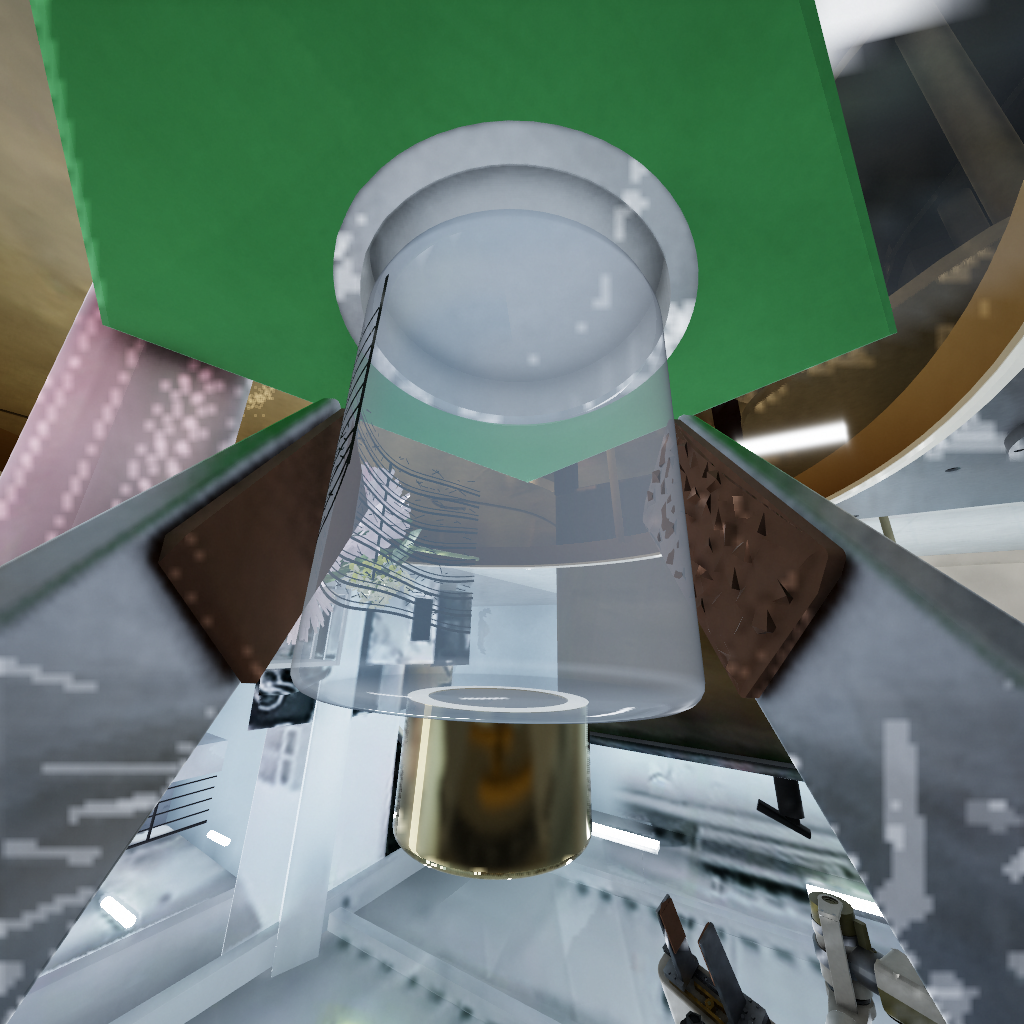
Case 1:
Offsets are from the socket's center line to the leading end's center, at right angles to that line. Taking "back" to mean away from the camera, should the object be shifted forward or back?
forward
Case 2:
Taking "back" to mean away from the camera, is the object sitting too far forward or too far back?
too far back
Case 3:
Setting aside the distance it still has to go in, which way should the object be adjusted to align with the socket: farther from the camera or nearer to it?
Nearer
